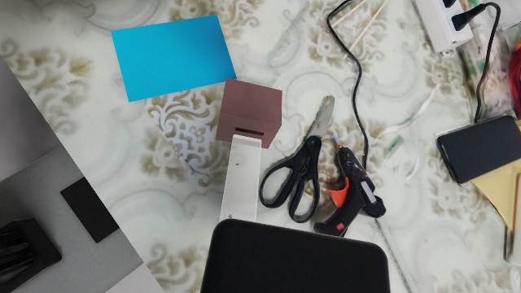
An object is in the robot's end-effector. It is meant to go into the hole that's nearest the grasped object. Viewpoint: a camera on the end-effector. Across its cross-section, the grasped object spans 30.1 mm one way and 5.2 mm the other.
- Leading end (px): (247, 138)
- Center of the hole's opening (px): (249, 131)
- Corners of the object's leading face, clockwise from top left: (233, 133), (261, 139), (260, 142), (232, 136)
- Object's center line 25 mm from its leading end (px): (245, 157)
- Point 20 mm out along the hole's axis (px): (247, 147)
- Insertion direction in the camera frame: [0.06, -0.86, 0.51]
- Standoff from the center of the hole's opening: 8.2 mm
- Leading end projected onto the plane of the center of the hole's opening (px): (248, 131)
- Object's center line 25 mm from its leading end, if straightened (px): (245, 159)

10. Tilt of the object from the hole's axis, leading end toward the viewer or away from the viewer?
Away
